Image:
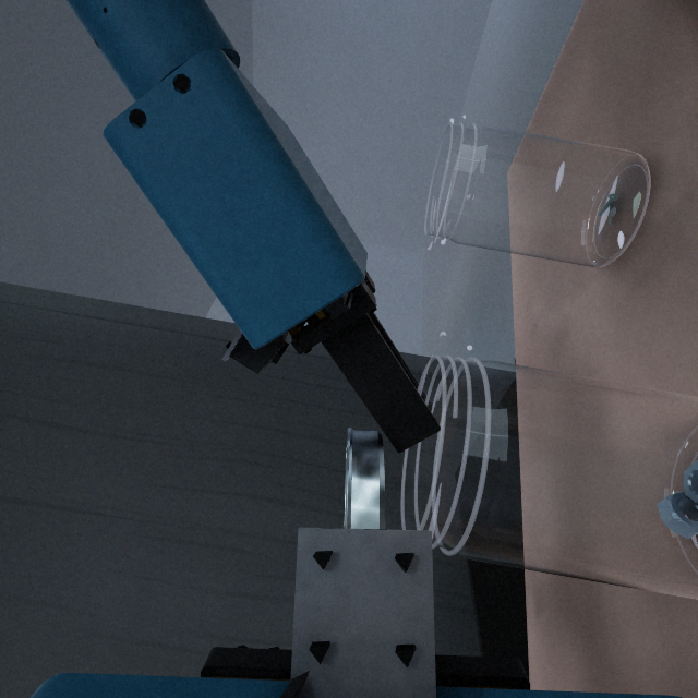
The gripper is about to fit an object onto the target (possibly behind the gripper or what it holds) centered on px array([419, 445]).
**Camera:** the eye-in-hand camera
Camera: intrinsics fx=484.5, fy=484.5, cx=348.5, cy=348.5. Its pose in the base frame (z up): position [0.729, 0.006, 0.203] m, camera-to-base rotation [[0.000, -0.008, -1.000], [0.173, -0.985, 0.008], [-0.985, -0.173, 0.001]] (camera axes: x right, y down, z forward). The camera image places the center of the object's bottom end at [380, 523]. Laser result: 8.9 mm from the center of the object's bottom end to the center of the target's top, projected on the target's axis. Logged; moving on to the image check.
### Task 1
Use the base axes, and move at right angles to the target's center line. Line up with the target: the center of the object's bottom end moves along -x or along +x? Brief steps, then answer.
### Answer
Move down in the image ≈ -35.2 mm, along [0.24, -0.97, 0.00]
Move farther from the camera ≈ -20.7 mm, along [-0.97, -0.24, 0.00]
x: -35.2 × 0.24 + -20.7 × -0.97 = 11.6 mm
=> +x
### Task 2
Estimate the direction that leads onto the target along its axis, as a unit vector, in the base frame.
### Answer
[0.00, 0.00, -1.00]
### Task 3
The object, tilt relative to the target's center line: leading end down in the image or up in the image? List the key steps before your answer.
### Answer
Leading end at [380, 523]
10 mm back along its center line: [358, 523]
If it were straight, that would be at [358, 519]
The difference has a component of 3.5 px down in the image
At about 2.36 px/mm, that's 3.5 / 2.36 = 1.5 mm
Its rear end leans asin(1.5 / 10) = 9° that way, so its leading end points up in the image
=> up
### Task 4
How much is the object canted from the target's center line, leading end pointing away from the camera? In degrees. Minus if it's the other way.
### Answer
-4
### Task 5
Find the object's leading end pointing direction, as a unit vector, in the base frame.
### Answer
[0.03, 0.16, -0.99]
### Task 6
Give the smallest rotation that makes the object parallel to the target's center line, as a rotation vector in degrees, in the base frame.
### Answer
[-9, 2, 0]
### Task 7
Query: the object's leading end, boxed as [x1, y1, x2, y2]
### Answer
[377, 431, 385, 627]
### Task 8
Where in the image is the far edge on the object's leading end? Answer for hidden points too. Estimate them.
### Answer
[377, 516]
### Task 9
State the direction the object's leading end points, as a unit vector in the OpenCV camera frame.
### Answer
[1.00, 0.01, -0.03]
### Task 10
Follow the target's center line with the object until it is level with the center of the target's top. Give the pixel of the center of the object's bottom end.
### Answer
[400, 527]
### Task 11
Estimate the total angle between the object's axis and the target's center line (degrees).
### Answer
9 degrees
